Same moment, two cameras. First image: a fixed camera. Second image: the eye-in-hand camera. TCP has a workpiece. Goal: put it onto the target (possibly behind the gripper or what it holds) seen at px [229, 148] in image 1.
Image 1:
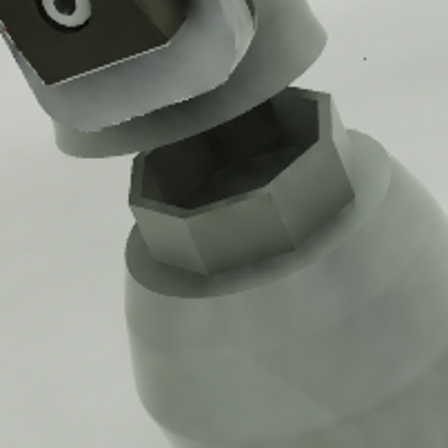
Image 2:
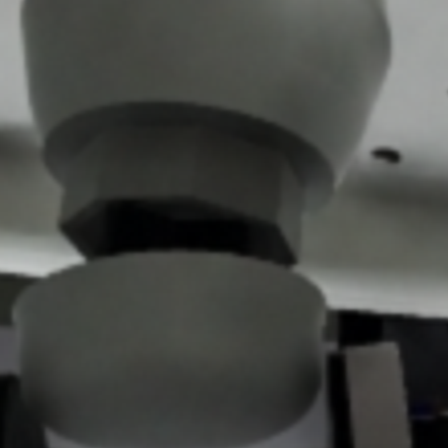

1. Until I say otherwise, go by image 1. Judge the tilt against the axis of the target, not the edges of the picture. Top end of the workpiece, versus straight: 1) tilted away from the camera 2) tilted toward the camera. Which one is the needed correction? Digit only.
2
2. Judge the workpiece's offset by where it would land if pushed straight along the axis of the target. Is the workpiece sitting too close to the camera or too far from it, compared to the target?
Too far
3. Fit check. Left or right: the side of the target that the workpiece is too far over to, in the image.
Left
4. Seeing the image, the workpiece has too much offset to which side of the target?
The left
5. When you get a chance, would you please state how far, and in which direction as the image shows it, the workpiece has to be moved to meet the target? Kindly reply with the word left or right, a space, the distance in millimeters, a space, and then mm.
right 1.3 mm
